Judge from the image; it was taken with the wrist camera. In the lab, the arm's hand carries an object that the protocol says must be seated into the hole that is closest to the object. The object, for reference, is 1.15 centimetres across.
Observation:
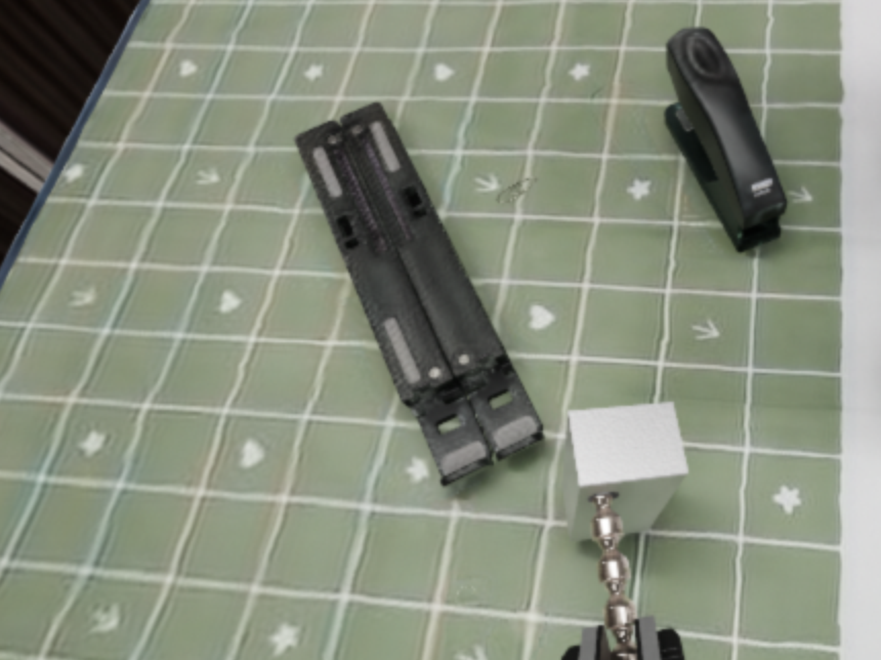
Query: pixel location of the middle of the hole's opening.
[603, 497]
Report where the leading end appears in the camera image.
[601, 497]
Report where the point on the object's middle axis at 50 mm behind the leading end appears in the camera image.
[623, 634]
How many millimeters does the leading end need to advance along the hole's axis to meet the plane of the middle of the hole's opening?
1.4 mm
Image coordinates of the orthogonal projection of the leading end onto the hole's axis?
[604, 500]
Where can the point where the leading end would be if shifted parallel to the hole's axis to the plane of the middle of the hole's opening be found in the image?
[601, 494]
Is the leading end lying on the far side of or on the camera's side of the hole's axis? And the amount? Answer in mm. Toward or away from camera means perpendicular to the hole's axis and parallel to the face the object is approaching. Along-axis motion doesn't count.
Can't tell exactly from this view: probably between 13.0 mm to the camera's side and 2.0 mm to the camera's side. A closer look or another angle would help.
